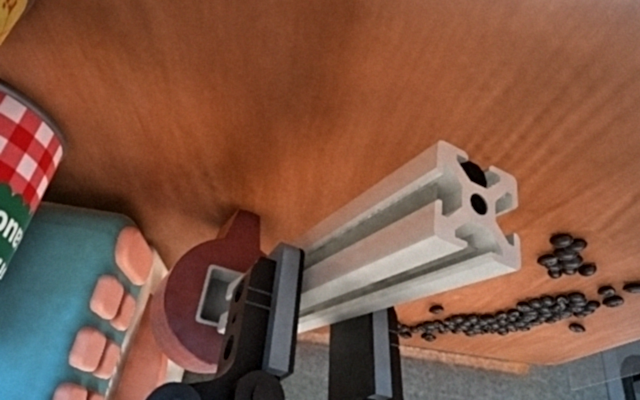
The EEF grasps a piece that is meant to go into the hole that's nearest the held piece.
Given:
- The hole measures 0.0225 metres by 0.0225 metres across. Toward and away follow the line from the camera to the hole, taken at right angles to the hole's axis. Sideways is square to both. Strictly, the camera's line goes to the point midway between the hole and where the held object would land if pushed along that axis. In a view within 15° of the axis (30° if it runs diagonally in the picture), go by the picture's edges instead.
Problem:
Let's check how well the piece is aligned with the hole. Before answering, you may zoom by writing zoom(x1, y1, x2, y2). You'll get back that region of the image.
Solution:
zoom(140, 200, 340, 400)
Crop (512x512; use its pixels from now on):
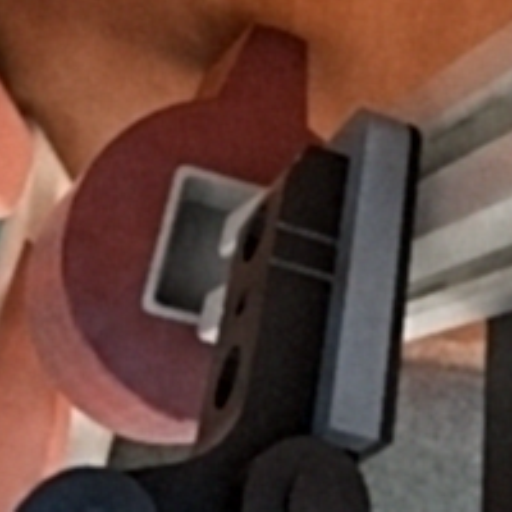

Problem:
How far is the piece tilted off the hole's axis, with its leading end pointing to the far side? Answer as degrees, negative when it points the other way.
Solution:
1

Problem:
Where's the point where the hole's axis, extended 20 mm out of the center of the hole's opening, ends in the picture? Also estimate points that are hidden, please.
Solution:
(273, 227)

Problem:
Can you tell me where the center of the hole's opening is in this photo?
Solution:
(232, 253)

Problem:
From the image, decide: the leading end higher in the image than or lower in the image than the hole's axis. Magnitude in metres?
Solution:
0.0086 m lower

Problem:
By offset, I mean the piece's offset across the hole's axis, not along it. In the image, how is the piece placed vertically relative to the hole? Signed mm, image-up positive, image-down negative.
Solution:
-8.6 mm

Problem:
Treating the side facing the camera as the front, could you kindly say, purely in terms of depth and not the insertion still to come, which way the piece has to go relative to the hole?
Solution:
Toward the front

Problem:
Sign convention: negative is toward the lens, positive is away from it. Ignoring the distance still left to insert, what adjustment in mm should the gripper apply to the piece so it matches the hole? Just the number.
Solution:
-1.6

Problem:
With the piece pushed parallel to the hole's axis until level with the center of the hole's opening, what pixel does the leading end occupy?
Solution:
(263, 294)

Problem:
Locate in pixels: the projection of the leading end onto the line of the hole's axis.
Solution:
(240, 248)

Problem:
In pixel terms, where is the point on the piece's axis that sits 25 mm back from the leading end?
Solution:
(329, 262)

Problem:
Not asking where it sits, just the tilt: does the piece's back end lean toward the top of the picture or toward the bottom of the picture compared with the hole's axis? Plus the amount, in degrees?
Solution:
1° down

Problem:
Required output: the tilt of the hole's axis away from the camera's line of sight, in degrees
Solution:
22

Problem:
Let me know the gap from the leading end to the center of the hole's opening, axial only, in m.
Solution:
0.0045

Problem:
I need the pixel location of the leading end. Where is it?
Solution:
(273, 289)
